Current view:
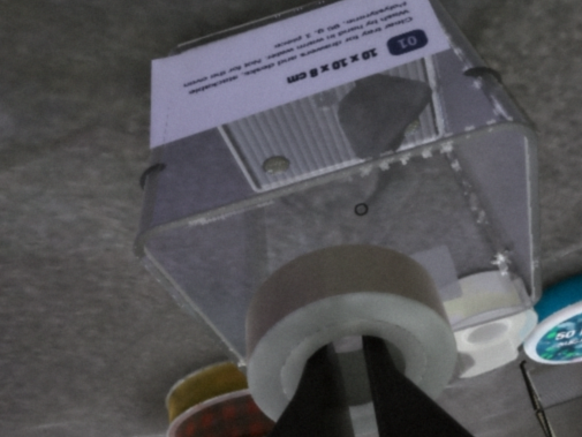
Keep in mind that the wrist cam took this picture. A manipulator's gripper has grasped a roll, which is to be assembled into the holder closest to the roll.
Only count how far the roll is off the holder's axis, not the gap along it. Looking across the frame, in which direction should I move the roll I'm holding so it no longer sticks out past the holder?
To the right.
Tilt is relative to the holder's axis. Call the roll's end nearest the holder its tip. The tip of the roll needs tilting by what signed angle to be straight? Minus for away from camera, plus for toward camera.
+17°
